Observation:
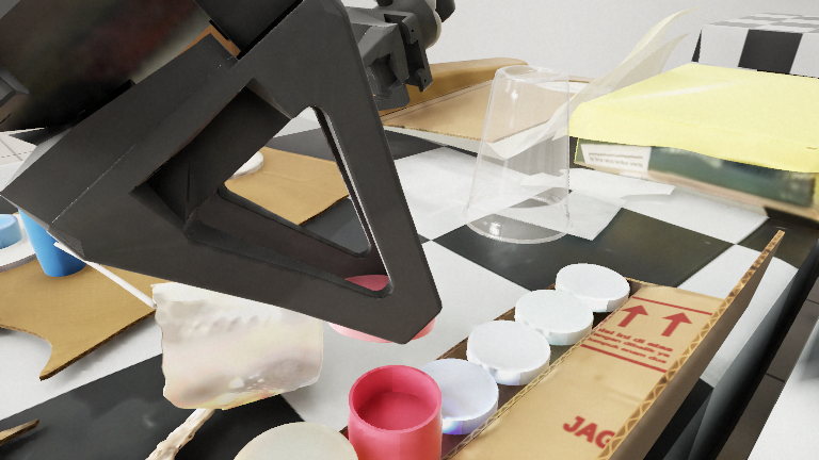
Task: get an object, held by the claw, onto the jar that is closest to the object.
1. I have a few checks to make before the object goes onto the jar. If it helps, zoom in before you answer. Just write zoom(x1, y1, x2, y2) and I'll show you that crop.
zoom(250, 190, 520, 460)
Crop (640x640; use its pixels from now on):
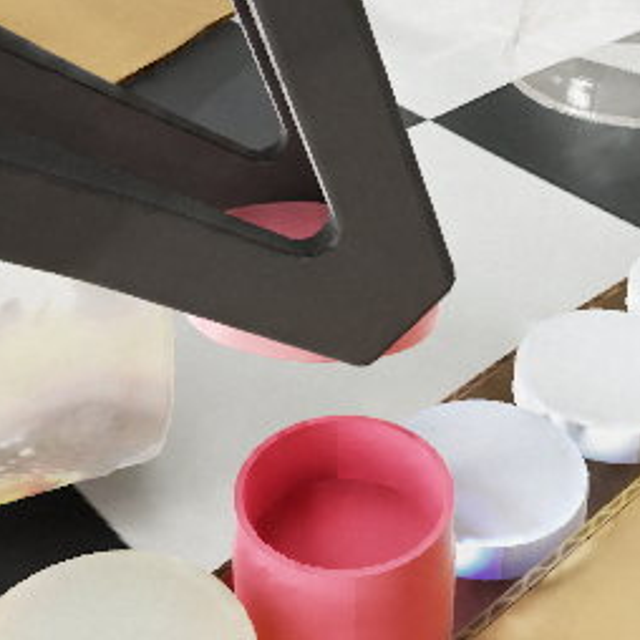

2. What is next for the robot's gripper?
Swing the object's upper end 4.1° left and 14.7° toward the camera, pivoting on its leading end. Shift the object 4 mm right and 16 mm toward the camera. Then slide it straight on.

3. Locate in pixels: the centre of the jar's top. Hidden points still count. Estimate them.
(344, 489)

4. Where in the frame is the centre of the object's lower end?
(311, 309)

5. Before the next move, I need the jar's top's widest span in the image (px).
219 px

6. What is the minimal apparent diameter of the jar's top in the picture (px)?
161 px

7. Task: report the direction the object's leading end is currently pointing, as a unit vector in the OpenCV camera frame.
[-0.07, 0.98, 0.21]

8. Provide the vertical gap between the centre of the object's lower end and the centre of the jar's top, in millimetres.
13 mm

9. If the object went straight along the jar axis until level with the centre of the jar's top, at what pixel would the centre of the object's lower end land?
(313, 395)

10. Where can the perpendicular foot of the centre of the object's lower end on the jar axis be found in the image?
(344, 399)
